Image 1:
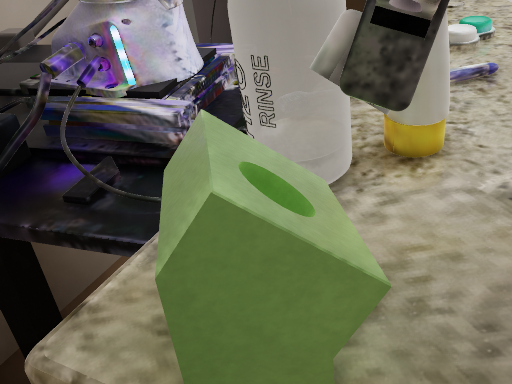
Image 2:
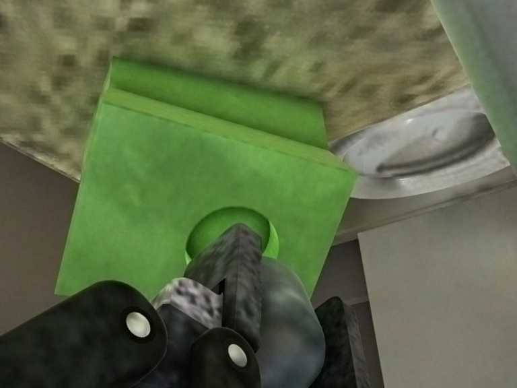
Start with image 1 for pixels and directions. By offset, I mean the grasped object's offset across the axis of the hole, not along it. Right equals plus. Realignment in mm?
-1 mm
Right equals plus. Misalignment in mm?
1 mm
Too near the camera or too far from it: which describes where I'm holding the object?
Too far from it.
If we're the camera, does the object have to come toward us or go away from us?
toward us
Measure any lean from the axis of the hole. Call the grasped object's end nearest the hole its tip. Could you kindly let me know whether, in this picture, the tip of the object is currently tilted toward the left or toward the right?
The tip is tilted toward the right.
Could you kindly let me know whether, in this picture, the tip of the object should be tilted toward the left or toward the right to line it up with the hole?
The tip should be tilted toward the left.
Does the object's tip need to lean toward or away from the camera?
It needs to lean away from the camera.
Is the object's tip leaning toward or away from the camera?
It's leaning toward the camera.
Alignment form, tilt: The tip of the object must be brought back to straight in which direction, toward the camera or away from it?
The tip must be brought back 2° away from the camera.
